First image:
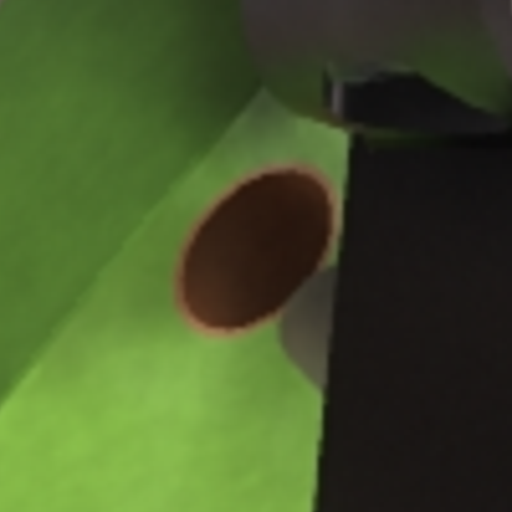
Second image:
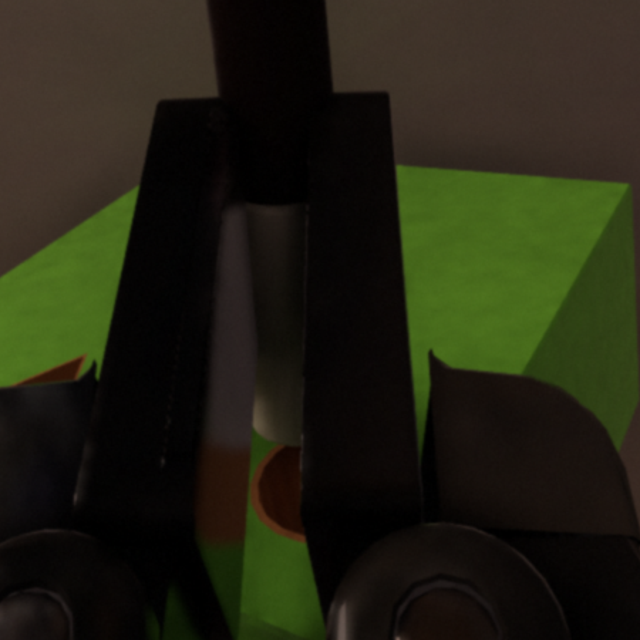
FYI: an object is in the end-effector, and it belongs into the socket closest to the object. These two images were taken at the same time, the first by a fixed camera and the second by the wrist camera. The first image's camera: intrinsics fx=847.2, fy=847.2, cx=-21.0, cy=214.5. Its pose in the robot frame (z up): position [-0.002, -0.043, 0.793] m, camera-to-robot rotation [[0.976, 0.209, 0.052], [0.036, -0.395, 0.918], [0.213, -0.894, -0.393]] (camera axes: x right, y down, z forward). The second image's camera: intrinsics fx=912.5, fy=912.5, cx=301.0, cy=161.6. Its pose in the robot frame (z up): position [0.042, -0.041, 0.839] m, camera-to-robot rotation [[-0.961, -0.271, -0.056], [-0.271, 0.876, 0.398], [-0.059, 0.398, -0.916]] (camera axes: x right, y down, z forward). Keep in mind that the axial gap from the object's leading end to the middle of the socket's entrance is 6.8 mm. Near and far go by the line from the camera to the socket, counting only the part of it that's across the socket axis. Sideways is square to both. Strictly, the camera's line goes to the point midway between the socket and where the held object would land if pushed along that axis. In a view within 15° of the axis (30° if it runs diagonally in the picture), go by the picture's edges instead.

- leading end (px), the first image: (330, 310)
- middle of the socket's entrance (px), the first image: (258, 253)
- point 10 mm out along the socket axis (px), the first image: (346, 318)
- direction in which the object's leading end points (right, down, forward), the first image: [-0.27, -0.48, 0.84]
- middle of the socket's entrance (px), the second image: (333, 477)
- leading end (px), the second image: (299, 416)
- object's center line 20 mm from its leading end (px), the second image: (288, 234)
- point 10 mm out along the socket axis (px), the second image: (316, 397)
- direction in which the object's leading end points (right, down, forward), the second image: [0.05, 0.93, 0.36]
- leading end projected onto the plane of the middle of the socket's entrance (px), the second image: (311, 470)
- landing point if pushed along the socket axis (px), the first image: (273, 267)
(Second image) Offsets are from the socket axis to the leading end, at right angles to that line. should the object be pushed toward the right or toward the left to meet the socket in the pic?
toward the right
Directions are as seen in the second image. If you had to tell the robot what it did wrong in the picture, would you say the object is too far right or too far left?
I'd say it's too far left.
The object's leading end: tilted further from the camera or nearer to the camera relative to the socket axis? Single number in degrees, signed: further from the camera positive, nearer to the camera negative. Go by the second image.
-1
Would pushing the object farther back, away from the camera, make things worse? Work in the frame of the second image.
Yes
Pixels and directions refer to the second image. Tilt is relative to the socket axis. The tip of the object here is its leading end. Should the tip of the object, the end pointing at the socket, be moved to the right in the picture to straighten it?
Yes
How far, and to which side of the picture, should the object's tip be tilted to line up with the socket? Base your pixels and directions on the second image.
7° to the right
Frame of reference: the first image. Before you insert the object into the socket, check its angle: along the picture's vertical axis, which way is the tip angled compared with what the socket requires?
Up
